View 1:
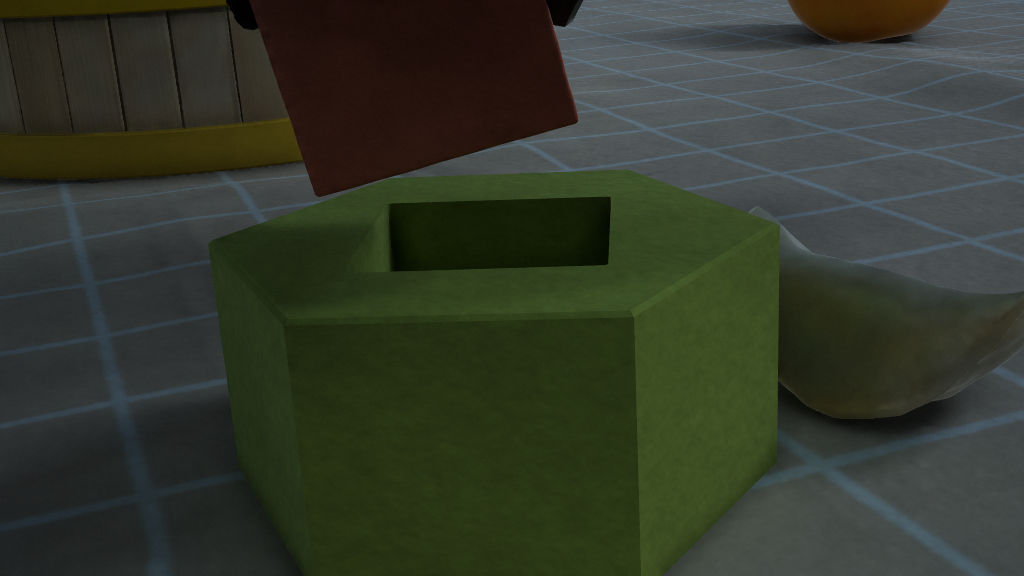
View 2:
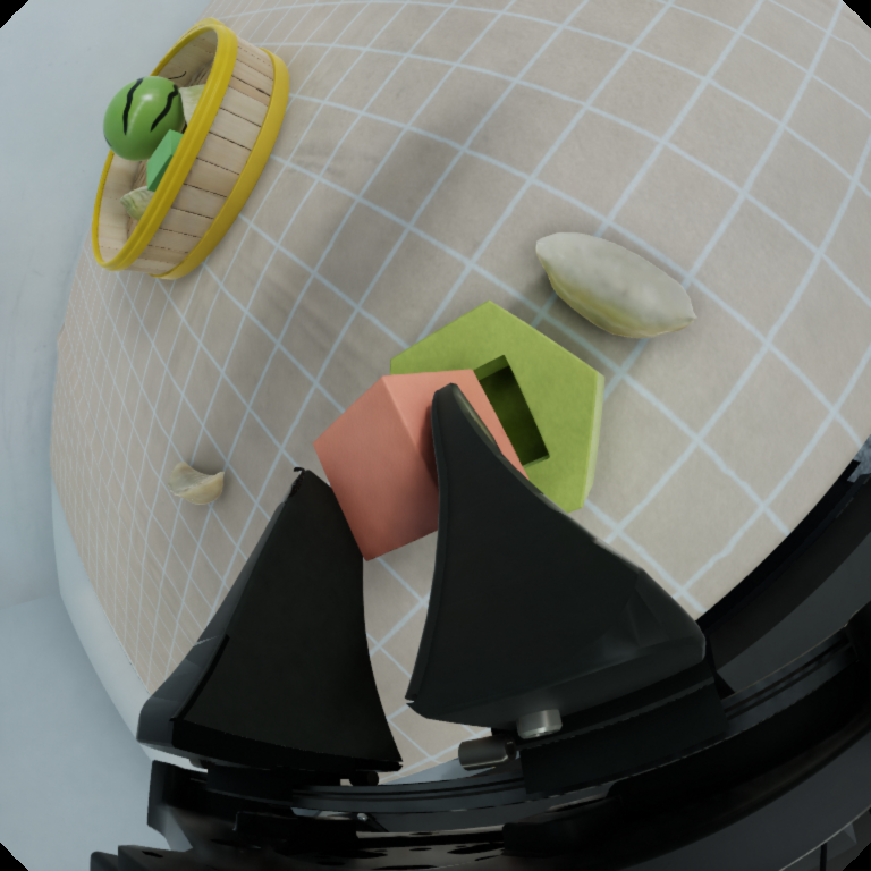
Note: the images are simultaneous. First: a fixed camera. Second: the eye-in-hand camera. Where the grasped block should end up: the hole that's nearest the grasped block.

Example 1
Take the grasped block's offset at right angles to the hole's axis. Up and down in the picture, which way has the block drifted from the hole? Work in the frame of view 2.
Down

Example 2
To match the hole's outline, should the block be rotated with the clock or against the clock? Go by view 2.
with

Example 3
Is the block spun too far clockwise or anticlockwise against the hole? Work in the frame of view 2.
anticlockwise

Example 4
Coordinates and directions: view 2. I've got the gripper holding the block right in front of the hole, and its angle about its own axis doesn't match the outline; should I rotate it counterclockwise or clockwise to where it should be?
Rotate it 5° clockwise.

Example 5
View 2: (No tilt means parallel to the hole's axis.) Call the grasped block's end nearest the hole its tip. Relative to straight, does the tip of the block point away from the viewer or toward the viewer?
toward

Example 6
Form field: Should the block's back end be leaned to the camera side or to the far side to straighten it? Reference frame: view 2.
The back end should be leaned 13° to the camera side.

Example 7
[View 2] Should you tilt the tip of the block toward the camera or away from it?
away

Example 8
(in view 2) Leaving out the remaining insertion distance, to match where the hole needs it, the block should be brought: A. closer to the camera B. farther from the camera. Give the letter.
A
